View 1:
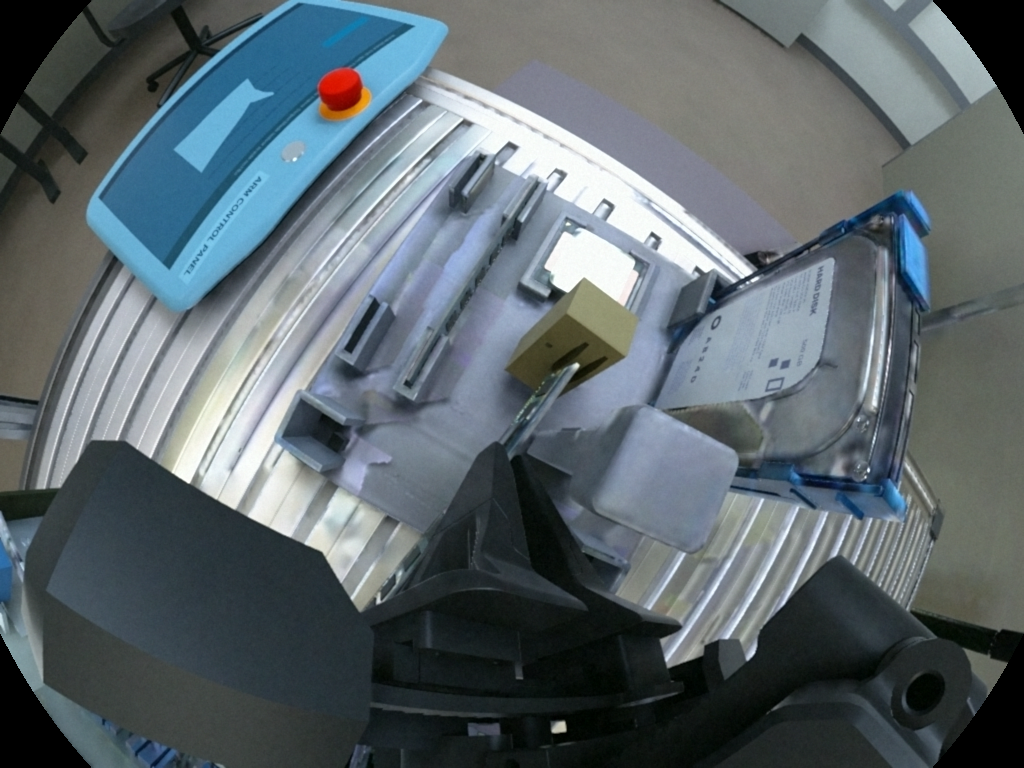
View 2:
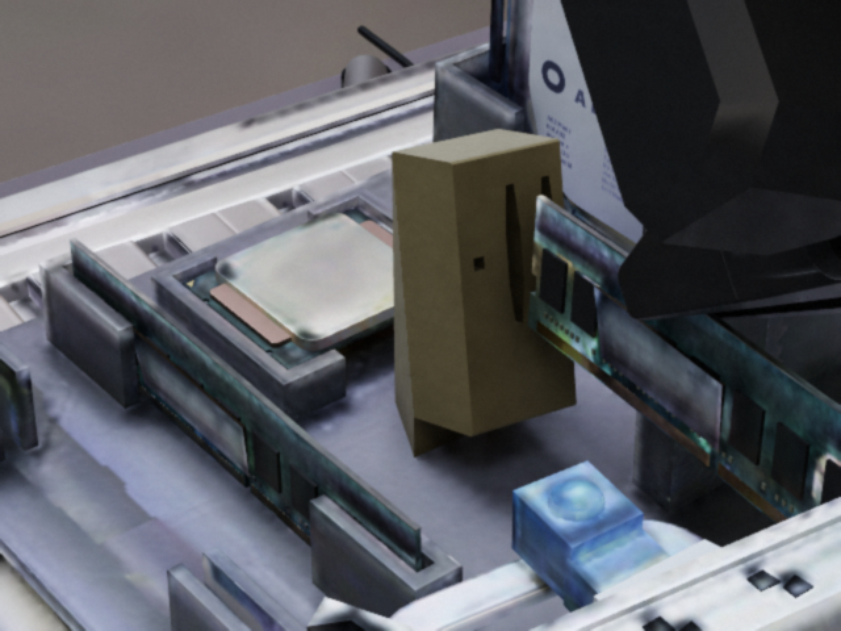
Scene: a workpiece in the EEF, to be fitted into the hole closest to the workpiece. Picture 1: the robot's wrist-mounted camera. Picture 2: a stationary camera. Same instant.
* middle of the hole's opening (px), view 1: (567, 358)
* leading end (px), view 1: (561, 371)
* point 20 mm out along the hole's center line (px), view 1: (550, 396)
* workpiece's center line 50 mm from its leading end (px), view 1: (487, 468)
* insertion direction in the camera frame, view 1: [0.40, -0.78, 0.48]
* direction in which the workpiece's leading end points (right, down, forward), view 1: [0.60, -0.74, 0.31]
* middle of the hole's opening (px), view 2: (514, 254)
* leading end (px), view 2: (535, 261)
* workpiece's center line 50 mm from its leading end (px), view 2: (661, 356)
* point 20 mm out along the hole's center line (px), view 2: (573, 268)
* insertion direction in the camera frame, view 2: [-0.59, -0.16, 0.79]
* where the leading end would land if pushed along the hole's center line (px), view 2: (515, 256)
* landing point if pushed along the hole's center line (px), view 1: (566, 358)
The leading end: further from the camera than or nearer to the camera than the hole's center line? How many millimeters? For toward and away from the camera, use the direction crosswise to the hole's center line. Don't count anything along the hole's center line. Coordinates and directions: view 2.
further, 0.3 mm
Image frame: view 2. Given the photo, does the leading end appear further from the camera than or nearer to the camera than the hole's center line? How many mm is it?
further, 0.3 mm
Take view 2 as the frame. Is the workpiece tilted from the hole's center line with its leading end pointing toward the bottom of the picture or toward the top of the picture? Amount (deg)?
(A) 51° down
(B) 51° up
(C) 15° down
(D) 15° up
D
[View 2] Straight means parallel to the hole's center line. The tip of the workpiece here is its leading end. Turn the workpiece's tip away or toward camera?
toward
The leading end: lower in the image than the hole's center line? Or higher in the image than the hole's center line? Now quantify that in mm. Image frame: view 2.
lower, 0.3 mm
